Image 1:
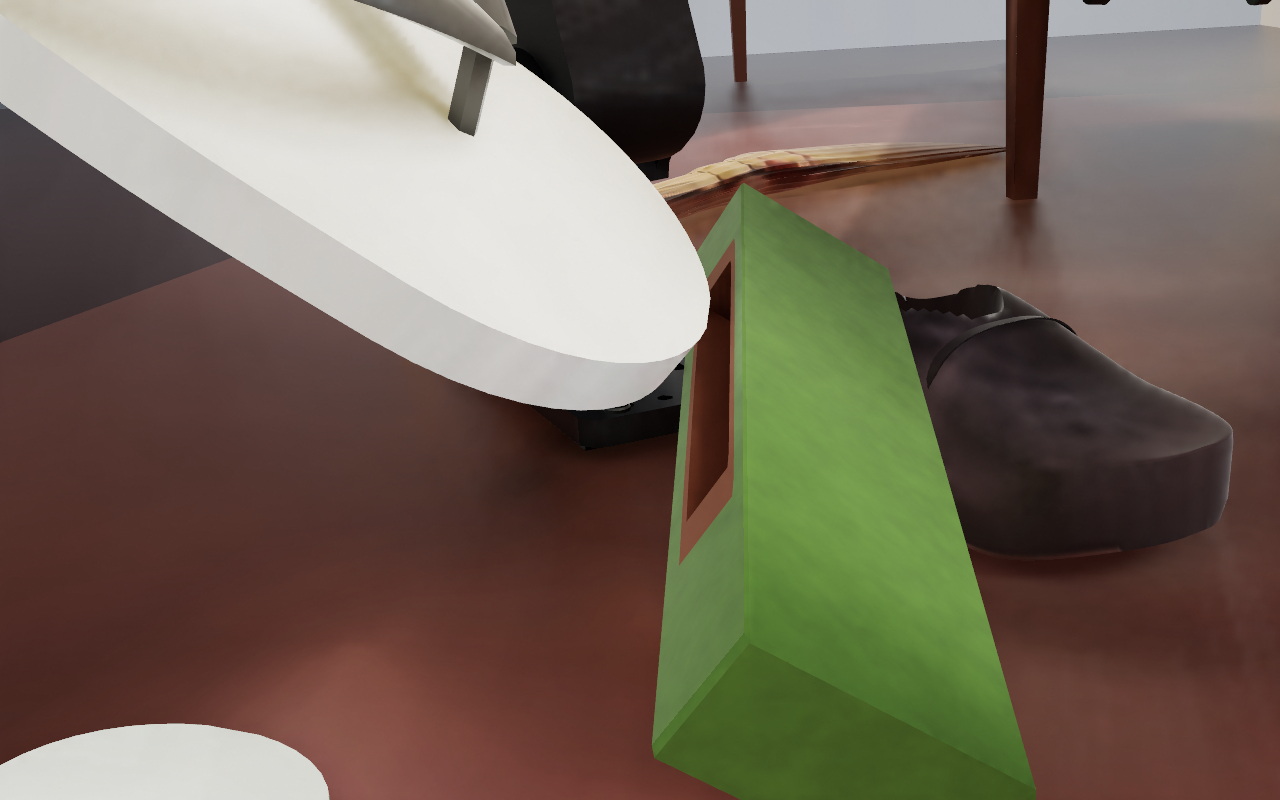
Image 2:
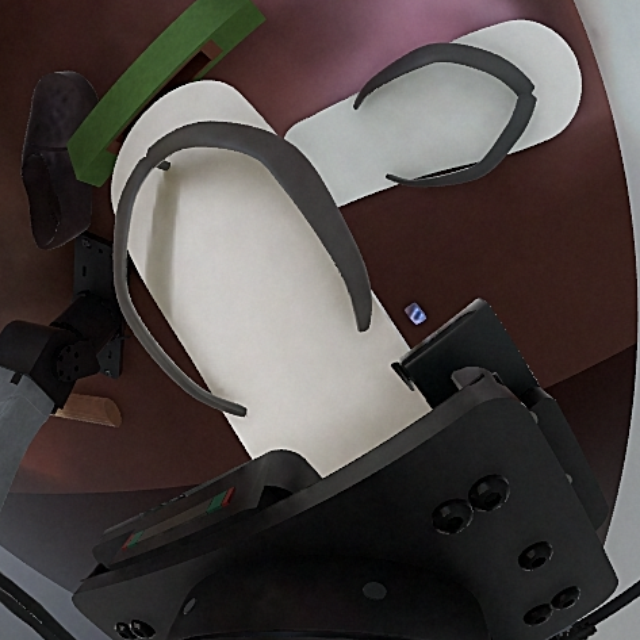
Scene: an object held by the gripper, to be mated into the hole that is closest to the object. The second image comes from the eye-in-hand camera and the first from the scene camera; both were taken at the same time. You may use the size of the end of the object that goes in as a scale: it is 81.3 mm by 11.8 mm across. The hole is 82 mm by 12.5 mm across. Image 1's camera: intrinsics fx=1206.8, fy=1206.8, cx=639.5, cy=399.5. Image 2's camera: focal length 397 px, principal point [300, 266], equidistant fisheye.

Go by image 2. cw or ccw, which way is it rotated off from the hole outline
cw
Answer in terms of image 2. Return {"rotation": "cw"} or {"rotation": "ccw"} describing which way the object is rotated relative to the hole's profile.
{"rotation": "cw"}
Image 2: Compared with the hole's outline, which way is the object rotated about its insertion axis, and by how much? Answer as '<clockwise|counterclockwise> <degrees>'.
clockwise 4
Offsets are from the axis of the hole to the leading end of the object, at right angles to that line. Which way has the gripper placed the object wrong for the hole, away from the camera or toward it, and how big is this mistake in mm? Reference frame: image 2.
Away from the camera, 2.3 mm.
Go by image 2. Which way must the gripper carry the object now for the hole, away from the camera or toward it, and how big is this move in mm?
Toward the camera, 2.3 mm.
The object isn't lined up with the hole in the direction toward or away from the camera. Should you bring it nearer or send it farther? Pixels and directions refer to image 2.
Nearer
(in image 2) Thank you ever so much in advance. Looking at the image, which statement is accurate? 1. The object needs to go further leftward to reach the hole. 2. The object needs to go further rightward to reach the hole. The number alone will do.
2
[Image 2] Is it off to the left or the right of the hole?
left
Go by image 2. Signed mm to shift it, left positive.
-9.3 mm
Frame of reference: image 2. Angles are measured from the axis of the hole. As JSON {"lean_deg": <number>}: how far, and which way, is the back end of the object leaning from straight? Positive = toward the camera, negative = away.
{"lean_deg": 5}
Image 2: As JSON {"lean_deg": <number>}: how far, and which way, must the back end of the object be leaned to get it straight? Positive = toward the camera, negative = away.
{"lean_deg": -5}
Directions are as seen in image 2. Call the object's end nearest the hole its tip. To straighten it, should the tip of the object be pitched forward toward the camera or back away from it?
The tip should be pitched forward toward the camera.
